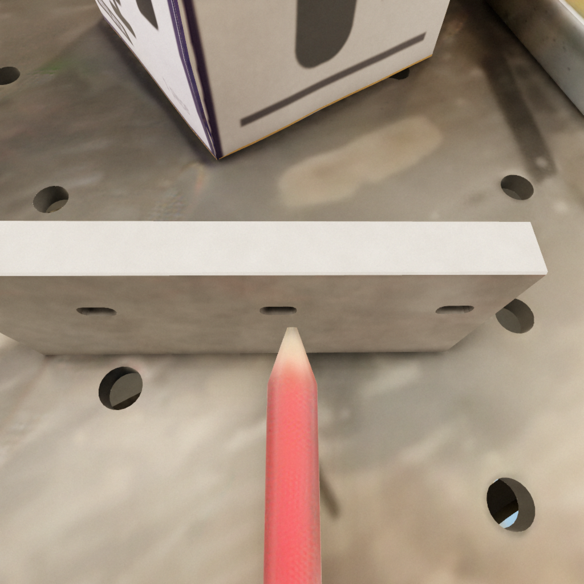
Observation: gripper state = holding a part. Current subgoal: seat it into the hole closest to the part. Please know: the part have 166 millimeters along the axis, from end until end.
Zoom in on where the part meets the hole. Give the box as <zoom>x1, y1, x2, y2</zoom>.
<zoom>200, 260, 400, 460</zoom>
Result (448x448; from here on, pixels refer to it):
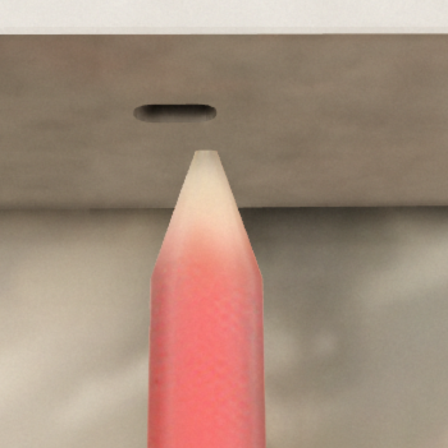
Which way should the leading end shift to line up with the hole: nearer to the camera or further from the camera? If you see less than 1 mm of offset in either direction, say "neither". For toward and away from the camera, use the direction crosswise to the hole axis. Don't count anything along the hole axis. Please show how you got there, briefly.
Leading end at [206, 151], hole at [175, 113]
Gap along the axis ≈ 7.0 mm
Pushed straight in, it lands at [205, 98]
Its miss has a component of 14.9 px nearer to the camera
Scale that way ≈ 3.17 px/mm
Offset = 14.9 / 3.17 = 4.7 mm
So: Further
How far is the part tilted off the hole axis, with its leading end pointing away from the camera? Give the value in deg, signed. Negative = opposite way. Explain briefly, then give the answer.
Leading end at [206, 151]
20 mm back along its center line: [206, 324]
If it were straight, that would be at [209, 322]
The difference has a component of 3.6 px further from the camera
At about 1.54 px/mm, that's 3.6 / 1.54 = 2.3 mm
Its tail end leans asin(2.3 / 20) = 7° that way, so its leading end points nearer to the camera
So: -7
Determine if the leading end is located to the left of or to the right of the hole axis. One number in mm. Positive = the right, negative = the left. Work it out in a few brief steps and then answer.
Leading end at [206, 151], hole at [175, 113]
Gap along the axis ≈ 7.0 mm
Pushed straight in, it lands at [205, 98]
Its miss has a component of 30.2 px to the right
Scale that way ≈ 7.93 px/mm
Offset = 30.2 / 7.93 = 3.8 mm
So: +3.8
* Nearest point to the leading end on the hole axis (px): [175, 165]
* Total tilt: 7 deg
